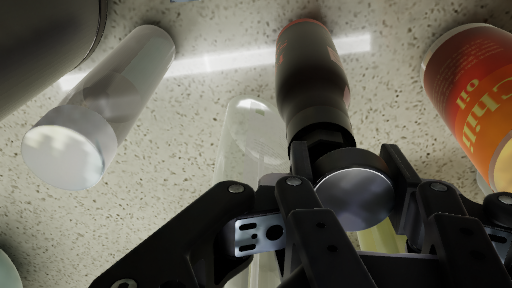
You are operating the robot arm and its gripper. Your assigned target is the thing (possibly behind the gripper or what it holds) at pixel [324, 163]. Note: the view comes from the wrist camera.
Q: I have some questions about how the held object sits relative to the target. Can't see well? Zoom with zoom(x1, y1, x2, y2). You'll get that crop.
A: zoom(230, 90, 420, 280)
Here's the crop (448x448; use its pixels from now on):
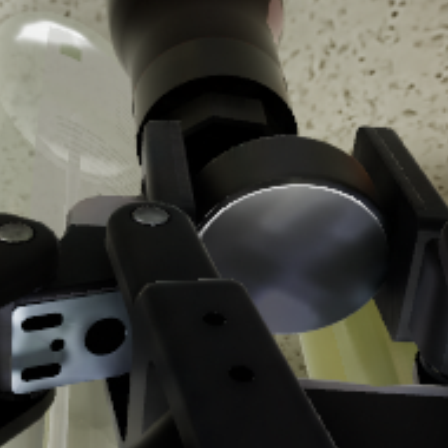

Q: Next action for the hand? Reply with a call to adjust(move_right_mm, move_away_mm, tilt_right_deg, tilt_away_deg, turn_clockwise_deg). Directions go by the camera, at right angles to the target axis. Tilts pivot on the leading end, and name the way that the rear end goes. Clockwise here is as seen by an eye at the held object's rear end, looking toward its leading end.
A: adjust(-8.1, 5.5, 0, 2, 0)

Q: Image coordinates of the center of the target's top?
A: (221, 173)

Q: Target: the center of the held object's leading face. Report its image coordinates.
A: (277, 214)

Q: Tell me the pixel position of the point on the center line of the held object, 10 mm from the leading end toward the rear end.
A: (286, 252)

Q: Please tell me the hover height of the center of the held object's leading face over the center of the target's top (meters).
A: 0.022 m

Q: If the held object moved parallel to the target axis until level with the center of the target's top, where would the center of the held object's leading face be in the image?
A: (259, 142)

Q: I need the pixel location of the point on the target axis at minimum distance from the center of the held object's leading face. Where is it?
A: (234, 247)
